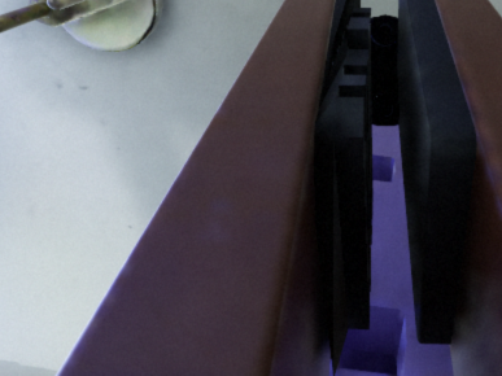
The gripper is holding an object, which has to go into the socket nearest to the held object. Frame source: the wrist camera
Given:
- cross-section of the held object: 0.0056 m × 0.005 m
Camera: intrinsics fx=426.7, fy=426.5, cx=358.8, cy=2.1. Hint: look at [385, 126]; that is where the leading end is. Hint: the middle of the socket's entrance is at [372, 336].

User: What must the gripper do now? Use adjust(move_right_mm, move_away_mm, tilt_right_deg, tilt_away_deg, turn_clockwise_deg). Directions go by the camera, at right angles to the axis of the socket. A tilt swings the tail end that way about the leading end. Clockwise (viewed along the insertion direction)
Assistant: adjust(3.0, -5.1, 10, -25, 0)

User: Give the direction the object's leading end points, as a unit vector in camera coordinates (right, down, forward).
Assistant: [0.00, 0.98, -0.21]

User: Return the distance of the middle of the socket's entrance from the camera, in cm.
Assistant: 8.8 cm

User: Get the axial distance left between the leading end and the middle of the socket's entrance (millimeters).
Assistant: 34.8 mm

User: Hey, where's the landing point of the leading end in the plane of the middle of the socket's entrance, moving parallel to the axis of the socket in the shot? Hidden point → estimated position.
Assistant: [359, 303]

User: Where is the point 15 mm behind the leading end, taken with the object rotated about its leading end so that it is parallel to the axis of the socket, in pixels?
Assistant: [399, 34]
